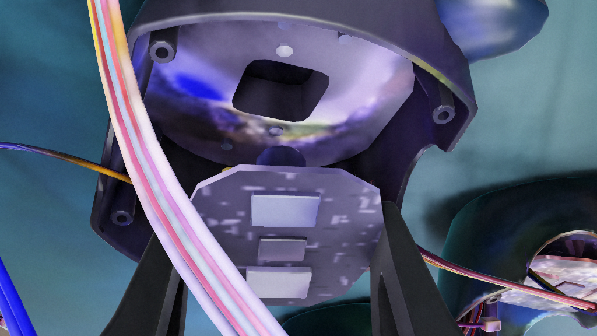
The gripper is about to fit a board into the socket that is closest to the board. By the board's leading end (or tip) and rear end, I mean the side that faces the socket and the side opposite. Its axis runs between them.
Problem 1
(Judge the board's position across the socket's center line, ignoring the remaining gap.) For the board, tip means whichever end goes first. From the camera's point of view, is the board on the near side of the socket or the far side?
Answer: The far side.
